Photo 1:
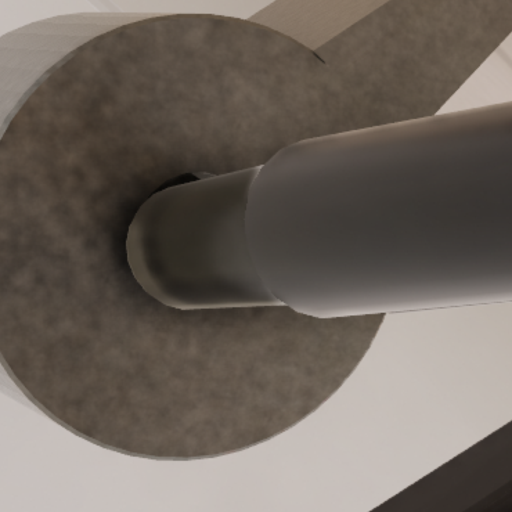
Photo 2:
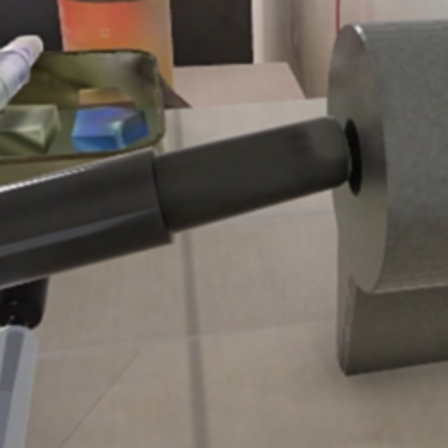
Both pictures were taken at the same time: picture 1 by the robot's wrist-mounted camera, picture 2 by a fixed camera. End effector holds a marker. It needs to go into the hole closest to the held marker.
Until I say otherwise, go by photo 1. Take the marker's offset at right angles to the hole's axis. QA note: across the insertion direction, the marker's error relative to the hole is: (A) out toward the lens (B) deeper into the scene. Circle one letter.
A
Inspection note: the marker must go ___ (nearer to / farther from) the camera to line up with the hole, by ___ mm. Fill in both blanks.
Farther from, 3.0 mm
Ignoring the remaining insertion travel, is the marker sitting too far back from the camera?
No.
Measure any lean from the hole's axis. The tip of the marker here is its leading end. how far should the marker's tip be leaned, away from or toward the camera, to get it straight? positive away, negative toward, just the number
+3.9°
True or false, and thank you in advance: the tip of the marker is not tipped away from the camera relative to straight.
True
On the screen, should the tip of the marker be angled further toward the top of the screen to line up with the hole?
Yes
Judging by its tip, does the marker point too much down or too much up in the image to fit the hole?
down
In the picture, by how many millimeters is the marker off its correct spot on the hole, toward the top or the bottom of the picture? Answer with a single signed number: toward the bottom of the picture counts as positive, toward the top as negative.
+1.9 mm
